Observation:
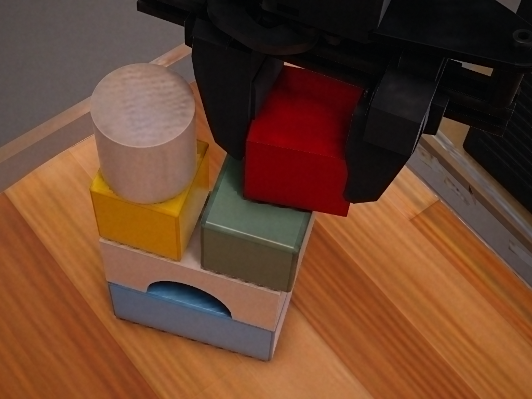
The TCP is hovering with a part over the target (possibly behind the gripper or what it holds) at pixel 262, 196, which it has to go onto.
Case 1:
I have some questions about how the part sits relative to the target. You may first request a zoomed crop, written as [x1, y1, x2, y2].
[110, 60, 400, 350]
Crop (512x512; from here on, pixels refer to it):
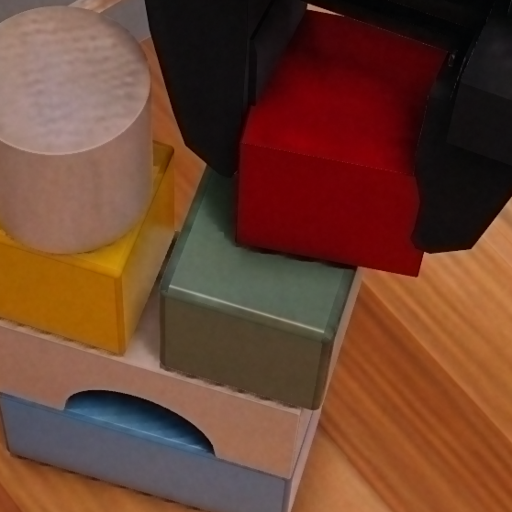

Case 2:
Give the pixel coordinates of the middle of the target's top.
(269, 241)

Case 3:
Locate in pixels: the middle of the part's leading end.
(340, 191)

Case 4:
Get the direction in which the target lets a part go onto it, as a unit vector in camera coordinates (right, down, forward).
[-0.05, 0.52, 0.85]

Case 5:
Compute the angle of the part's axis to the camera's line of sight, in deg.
34°

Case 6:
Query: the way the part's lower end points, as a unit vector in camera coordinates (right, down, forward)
[-0.05, 0.53, 0.85]

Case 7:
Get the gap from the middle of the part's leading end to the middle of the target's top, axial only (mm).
1.5 mm

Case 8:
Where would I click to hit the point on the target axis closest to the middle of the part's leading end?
(270, 236)

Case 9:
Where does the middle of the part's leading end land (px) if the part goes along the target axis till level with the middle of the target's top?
(340, 195)

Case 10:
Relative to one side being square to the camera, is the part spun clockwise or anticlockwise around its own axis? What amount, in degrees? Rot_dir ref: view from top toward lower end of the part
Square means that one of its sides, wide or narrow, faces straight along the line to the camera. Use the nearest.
Clockwise, 3°

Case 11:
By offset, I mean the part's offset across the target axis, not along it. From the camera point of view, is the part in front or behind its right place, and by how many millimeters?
Behind, 10.9 mm

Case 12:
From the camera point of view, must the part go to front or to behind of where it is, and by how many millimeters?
To front, 10.9 mm

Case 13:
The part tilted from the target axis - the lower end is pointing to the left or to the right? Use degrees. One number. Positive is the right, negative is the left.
0

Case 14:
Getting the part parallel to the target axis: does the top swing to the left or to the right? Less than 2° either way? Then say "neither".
neither

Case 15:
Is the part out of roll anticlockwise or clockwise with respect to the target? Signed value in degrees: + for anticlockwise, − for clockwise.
6

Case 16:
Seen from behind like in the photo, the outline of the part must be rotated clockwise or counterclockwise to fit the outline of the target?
clockwise

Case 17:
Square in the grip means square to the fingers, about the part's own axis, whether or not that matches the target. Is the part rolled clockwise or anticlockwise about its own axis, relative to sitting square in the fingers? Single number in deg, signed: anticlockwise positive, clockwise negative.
11

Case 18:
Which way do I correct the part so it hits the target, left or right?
left

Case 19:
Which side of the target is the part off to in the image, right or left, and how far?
Right, 10.8 mm
